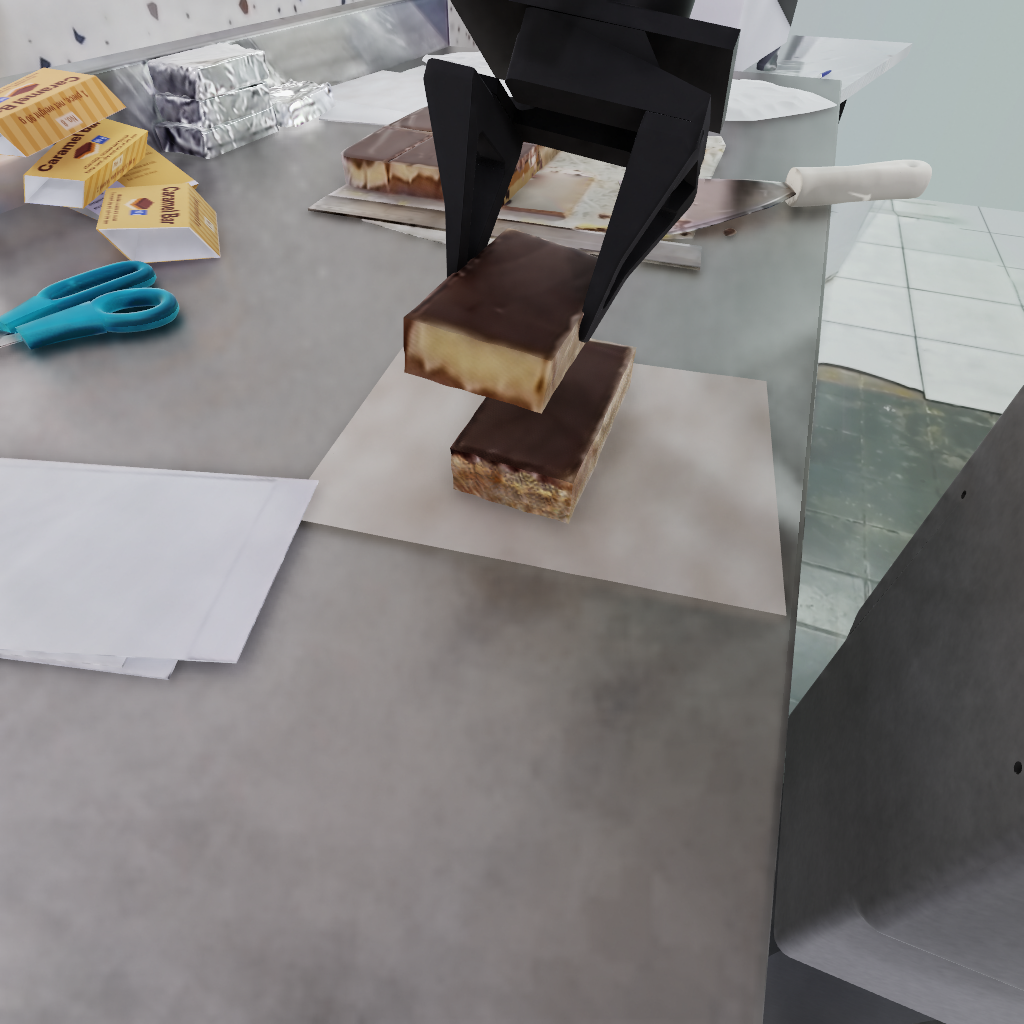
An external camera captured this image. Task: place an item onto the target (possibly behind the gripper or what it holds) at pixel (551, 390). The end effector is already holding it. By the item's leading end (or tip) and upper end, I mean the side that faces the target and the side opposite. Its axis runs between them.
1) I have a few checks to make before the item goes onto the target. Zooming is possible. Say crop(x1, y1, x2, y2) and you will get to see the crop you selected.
crop(310, 180, 790, 660)
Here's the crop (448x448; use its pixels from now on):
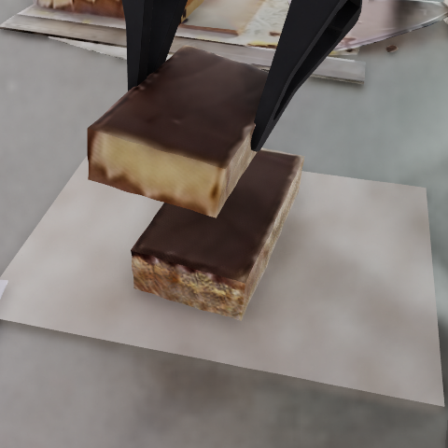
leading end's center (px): (192, 145)
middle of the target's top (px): (225, 196)
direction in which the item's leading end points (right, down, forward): [-0.12, 0.68, 0.73]
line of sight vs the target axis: 56 degrees
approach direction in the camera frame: [-0.01, 0.70, 0.72]
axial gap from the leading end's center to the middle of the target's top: 26.7 mm
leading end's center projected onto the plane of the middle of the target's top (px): (191, 194)
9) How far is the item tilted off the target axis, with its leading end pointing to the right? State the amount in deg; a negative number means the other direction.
-6
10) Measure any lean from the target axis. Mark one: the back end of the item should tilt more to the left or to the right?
left
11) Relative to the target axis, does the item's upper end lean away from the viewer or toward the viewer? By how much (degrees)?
toward, 1 degree
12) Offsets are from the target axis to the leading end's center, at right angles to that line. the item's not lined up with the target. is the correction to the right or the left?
to the right
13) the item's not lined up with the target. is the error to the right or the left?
to the left
